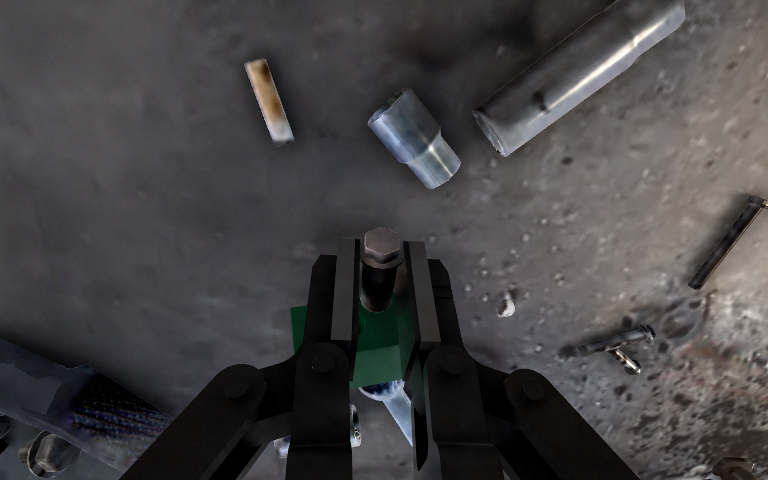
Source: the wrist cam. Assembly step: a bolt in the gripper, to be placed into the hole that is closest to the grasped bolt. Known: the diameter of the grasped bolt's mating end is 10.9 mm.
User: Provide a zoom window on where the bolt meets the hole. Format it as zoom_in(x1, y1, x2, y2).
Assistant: zoom_in(300, 210, 450, 360)
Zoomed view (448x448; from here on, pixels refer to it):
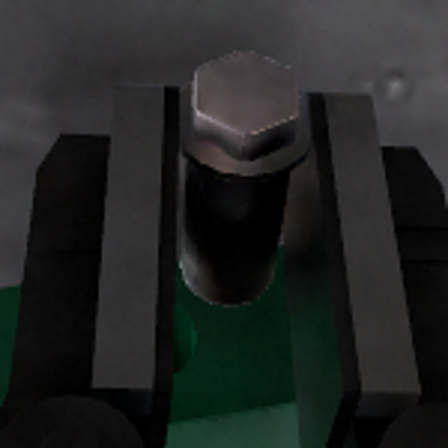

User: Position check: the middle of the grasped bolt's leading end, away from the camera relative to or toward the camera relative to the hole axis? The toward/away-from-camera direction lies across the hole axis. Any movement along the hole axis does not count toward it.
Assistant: away

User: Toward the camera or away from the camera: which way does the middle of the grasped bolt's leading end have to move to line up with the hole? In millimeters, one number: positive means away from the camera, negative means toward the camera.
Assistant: -2.0

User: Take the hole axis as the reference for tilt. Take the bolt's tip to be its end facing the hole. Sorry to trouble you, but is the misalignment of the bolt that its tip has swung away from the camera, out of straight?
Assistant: No

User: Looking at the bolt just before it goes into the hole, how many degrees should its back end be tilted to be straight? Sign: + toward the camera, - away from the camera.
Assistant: +3°
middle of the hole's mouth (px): (144, 337)
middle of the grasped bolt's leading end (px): (227, 267)
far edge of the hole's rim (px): (148, 292)
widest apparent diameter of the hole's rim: 105 px
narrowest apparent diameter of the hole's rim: 92 px
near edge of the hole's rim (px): (139, 385)
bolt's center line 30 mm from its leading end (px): (247, 91)
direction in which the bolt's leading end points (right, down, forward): [-0.08, 0.68, 0.73]
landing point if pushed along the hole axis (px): (221, 327)
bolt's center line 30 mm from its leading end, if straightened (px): (246, 103)
